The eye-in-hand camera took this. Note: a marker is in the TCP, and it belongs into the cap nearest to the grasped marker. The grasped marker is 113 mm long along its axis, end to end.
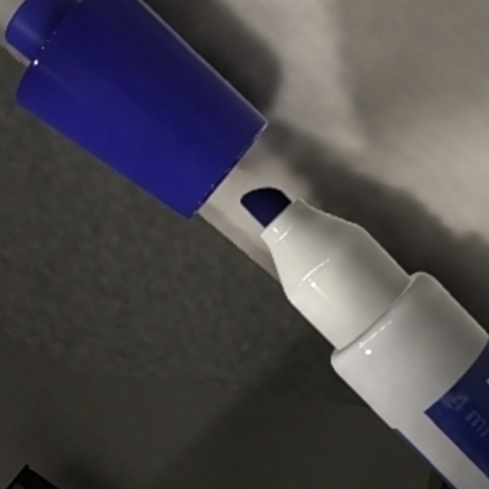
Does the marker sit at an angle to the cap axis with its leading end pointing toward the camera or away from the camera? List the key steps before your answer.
If it were straight, the marker would be seen about 90° from end-on
It's seen about 87° from end-on
Its tail end leans 90 - 87 = 3° toward the camera, so its leading end points away from the camera
Final answer: Away
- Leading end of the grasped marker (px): (247, 191)
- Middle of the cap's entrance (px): (229, 171)
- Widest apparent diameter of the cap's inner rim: 111 px
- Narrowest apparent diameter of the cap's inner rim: 3 px
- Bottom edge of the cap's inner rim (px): (194, 214)
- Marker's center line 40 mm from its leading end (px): (468, 419)
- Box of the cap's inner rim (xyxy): [194, 128, 263, 214]
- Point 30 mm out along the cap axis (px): (417, 323)
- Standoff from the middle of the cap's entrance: 3.2 mm
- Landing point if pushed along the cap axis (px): (226, 174)
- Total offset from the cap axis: 0.6 mm
